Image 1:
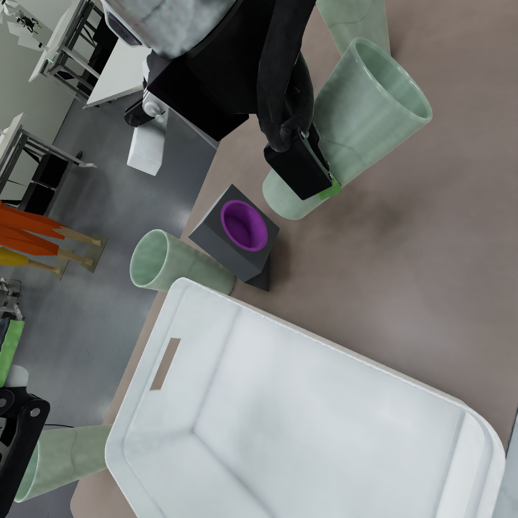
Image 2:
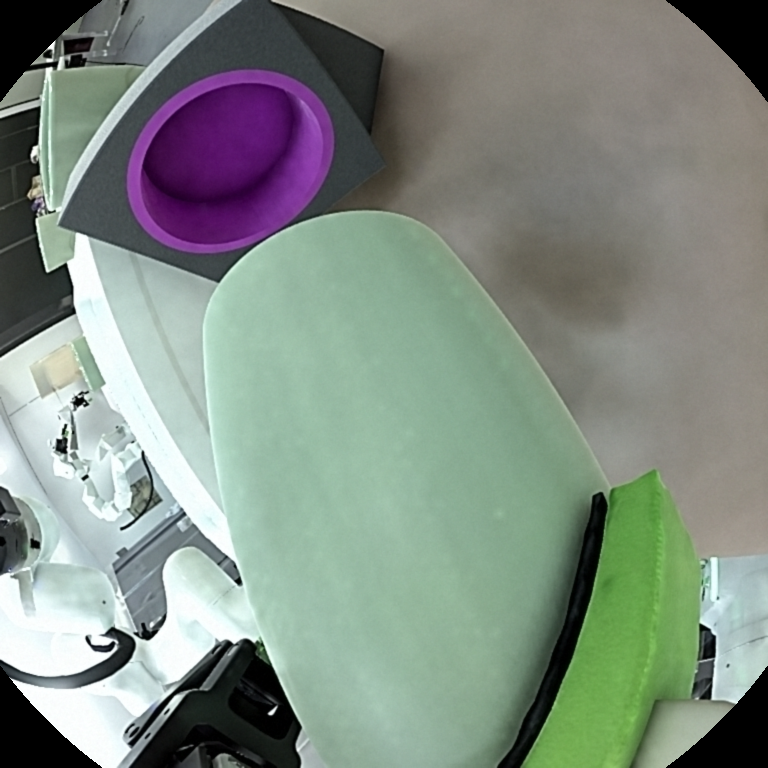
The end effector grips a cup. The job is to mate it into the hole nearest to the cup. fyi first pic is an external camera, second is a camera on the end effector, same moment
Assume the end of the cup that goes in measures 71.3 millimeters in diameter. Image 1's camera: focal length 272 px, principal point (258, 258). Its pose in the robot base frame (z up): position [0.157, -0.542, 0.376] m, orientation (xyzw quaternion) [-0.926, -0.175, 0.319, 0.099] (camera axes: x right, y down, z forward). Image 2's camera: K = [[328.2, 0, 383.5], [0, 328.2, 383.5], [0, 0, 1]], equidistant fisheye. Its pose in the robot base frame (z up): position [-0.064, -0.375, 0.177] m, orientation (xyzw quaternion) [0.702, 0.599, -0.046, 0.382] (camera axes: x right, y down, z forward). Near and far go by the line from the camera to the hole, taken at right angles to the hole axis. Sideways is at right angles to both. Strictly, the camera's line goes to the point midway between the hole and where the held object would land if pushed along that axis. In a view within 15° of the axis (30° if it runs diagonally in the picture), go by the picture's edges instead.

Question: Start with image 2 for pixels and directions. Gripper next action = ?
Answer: Swing the cup's rear end 7° to the right and 6° away from the viewer, pivoting on its leading end. Shift the cup 5.0 mm to the left and 4.1 mm toward the viewer. Then push it straight in.
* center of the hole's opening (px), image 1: (245, 224)
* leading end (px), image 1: (284, 197)
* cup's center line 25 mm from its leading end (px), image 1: (296, 185)
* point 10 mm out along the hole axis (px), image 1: (249, 221)
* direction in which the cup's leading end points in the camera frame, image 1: [-0.48, 0.42, 0.77]
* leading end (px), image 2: (332, 313)
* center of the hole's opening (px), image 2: (235, 172)
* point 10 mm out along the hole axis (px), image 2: (241, 184)
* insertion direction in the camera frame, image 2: [-0.50, -0.83, 0.23]
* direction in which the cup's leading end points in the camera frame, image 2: [-0.38, -0.86, 0.34]
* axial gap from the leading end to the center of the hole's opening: 74.7 mm
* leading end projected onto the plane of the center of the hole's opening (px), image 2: (250, 172)
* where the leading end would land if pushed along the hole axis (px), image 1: (249, 226)
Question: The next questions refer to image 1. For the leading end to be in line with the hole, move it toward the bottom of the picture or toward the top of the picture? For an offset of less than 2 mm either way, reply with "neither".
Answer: up
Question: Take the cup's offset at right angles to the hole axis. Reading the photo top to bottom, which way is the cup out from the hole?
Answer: Toward the bottom
